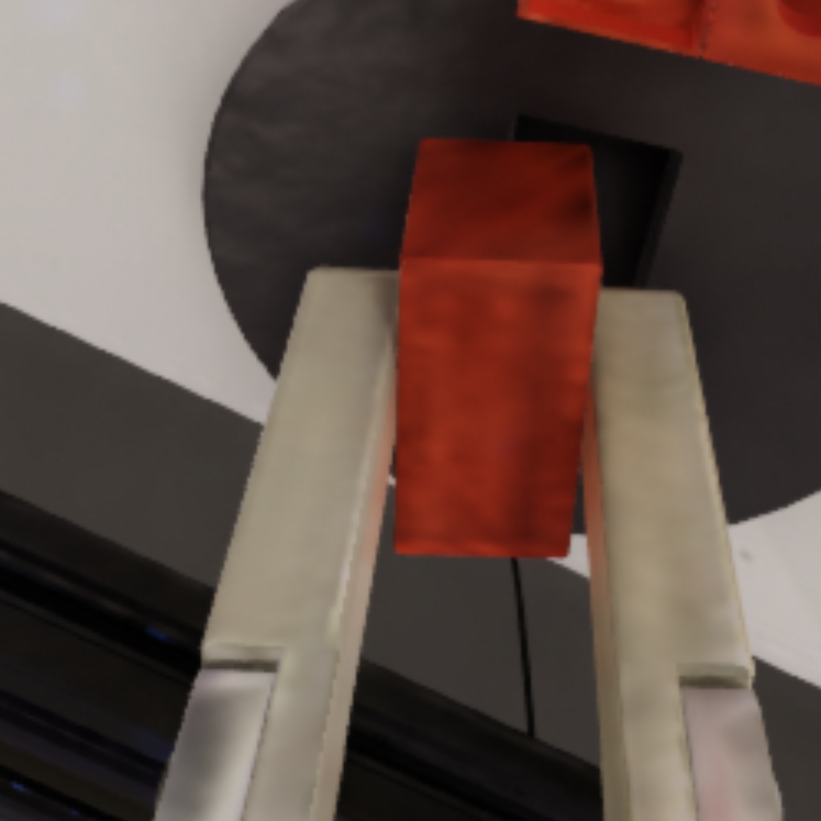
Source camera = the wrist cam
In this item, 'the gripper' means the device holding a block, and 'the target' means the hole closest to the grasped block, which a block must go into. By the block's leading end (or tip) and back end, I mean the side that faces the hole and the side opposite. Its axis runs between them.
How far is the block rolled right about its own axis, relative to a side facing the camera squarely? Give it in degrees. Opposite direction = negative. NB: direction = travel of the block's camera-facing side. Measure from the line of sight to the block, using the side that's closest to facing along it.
1.1
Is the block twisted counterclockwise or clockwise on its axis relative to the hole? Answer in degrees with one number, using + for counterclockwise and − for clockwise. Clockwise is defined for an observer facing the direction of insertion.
6.3
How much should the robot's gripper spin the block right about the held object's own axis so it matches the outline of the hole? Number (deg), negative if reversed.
6.3
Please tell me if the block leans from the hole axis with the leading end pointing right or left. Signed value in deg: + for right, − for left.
-8.8
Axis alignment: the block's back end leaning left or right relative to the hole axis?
Right
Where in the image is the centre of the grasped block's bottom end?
(496, 282)
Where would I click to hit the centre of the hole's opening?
(564, 271)
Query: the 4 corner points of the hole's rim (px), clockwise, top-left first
(513, 111), (684, 152), (609, 412), (460, 374)
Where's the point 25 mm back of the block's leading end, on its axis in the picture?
(491, 399)
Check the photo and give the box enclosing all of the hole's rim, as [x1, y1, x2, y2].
[460, 111, 684, 412]
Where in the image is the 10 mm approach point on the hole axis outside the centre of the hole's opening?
(557, 312)
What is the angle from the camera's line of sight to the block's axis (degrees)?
42.3°
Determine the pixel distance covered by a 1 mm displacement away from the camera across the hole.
4.4
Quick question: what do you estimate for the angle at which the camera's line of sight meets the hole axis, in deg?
41.9°
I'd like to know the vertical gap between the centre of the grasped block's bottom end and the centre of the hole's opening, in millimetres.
5.6 mm
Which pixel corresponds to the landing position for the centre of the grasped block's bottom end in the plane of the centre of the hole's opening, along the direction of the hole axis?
(502, 260)
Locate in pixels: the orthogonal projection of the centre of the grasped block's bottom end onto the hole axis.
(560, 293)
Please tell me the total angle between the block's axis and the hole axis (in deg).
8.9°
